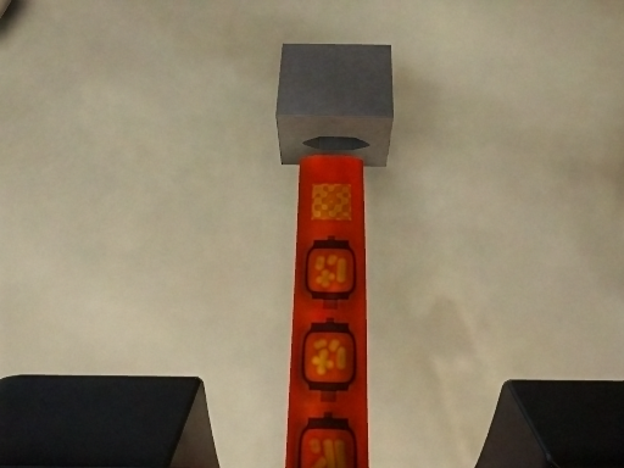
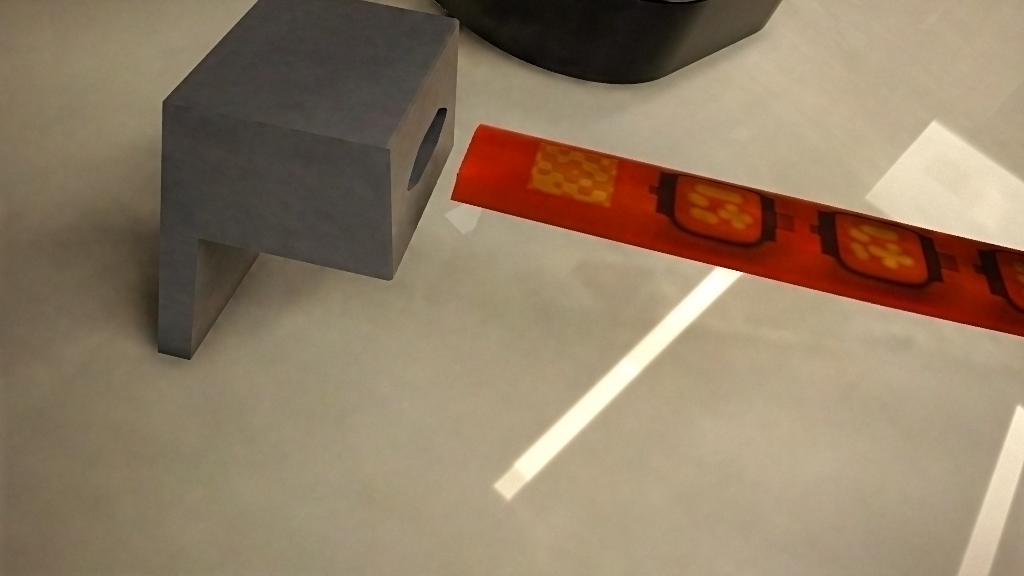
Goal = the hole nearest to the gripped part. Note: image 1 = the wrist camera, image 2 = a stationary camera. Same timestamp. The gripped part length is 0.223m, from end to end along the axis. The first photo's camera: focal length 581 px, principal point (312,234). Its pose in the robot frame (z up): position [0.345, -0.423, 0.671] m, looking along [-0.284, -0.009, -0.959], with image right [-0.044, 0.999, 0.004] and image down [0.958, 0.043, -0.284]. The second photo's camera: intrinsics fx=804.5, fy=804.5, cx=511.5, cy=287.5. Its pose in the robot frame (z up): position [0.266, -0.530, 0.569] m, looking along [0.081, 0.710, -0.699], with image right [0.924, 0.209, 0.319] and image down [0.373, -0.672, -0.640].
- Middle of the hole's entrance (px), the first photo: (336,143)
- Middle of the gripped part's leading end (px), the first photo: (331,158)
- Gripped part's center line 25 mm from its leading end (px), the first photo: (330,221)
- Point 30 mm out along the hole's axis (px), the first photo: (334,215)
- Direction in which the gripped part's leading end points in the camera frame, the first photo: [0.03, -0.89, 0.45]
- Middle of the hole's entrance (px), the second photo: (428,145)
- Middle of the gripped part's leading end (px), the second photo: (465,157)
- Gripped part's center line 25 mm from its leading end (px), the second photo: (607,192)
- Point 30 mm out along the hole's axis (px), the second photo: (598,181)
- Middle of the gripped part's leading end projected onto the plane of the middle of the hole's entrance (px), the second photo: (425,149)
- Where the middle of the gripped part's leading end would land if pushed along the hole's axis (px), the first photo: (331,142)
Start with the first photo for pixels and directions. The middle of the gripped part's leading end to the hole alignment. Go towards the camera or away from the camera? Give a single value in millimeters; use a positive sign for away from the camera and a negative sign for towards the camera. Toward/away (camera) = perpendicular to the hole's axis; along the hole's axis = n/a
+0.3
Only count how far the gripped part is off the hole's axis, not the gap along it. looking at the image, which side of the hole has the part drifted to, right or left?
left
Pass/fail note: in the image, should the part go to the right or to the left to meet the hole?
To the right
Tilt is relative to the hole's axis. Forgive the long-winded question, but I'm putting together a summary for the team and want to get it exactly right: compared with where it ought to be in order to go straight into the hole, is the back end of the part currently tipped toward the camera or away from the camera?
Away
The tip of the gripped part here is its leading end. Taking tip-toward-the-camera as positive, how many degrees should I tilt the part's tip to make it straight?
-3 degrees
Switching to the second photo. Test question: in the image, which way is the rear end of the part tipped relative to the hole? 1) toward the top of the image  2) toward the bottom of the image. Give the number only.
2
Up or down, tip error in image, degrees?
Up 2°
